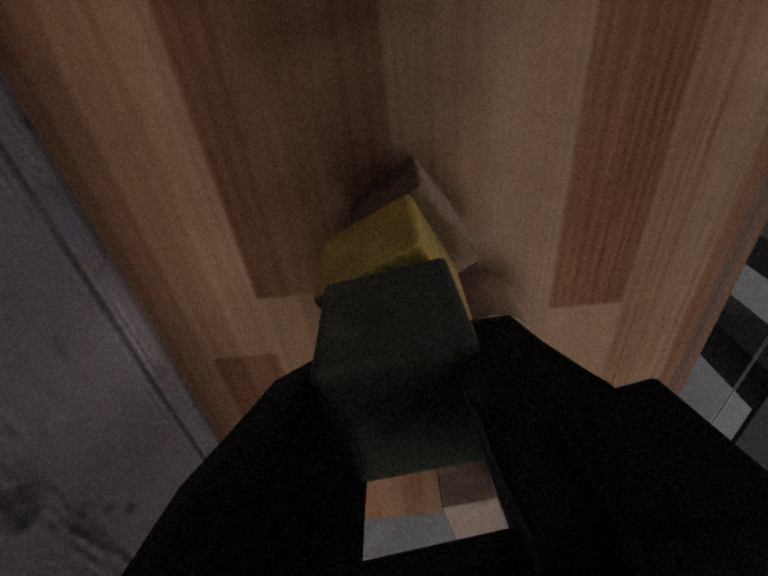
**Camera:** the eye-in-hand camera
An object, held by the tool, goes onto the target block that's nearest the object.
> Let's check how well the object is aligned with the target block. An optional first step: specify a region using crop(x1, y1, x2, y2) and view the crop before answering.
crop(220, 170, 580, 530)
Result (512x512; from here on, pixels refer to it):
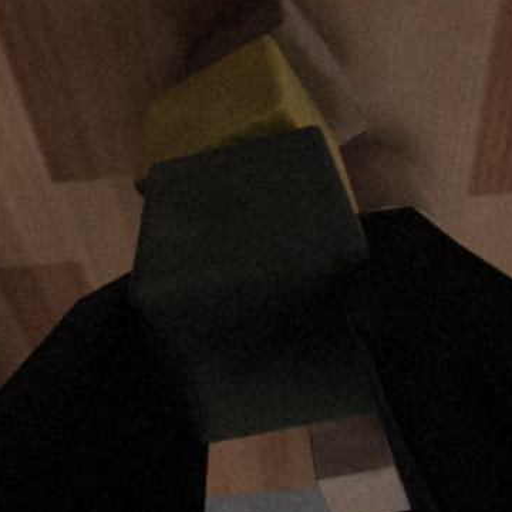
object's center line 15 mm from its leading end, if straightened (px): (258, 289)

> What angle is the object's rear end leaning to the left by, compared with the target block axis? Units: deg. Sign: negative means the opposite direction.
-1
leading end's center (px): (252, 218)

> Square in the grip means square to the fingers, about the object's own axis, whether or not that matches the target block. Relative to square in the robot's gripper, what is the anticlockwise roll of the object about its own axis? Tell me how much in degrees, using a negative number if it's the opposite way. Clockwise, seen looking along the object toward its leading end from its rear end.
-6

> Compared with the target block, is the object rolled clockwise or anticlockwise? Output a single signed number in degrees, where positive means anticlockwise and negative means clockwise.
-19

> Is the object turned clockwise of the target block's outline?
Yes.
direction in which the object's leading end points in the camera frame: [-0.04, -0.50, 0.86]

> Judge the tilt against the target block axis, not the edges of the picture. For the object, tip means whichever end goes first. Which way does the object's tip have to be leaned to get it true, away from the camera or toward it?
Toward

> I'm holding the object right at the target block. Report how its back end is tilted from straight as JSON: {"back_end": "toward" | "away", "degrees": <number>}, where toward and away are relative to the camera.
{"back_end": "toward", "degrees": 5}

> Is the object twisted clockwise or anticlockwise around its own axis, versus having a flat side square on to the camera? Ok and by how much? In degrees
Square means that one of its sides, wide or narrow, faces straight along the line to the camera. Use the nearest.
7° anticlockwise
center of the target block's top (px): (251, 207)
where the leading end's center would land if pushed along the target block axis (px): (251, 207)
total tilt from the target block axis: 5°
